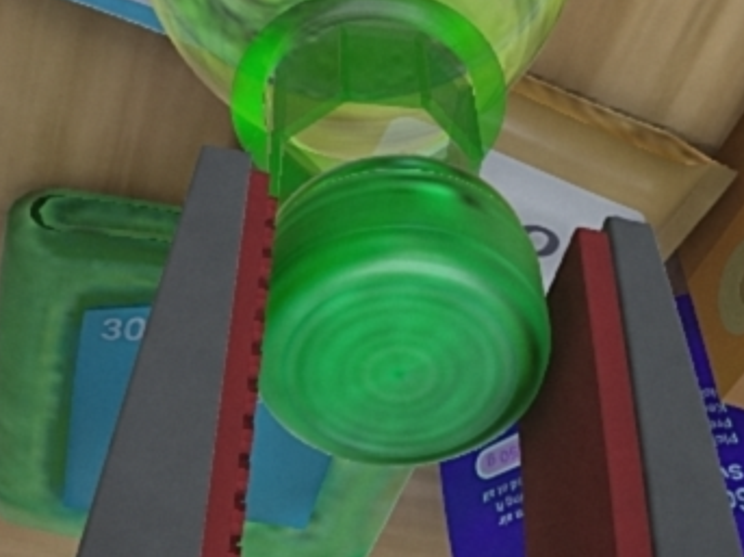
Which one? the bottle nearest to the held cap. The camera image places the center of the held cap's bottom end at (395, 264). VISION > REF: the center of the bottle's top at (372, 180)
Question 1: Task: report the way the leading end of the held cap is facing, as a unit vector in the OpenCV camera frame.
[0.05, -0.67, 0.74]
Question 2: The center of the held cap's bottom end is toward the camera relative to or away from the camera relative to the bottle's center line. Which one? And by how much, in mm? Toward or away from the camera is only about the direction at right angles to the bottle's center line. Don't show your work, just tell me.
away, 4 mm
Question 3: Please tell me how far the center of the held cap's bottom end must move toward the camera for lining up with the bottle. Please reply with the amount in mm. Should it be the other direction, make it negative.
4
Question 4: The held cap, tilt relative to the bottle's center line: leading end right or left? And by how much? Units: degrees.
right, 1°
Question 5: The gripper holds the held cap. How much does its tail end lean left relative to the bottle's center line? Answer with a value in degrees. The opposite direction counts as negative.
1
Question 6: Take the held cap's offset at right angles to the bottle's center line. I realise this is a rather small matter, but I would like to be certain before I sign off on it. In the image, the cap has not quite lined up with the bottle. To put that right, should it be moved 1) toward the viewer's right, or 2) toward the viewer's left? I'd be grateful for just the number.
2
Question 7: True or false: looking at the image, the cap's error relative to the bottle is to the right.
True
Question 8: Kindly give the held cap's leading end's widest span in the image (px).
265 px
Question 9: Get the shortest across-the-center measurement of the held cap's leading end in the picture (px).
210 px
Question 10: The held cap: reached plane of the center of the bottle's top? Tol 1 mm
no
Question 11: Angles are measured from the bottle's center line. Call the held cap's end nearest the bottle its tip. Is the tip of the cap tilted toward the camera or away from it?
away
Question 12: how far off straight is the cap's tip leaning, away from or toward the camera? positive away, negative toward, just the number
+4°
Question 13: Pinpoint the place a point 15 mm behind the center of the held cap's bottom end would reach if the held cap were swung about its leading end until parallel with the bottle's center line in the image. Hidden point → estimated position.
(401, 367)
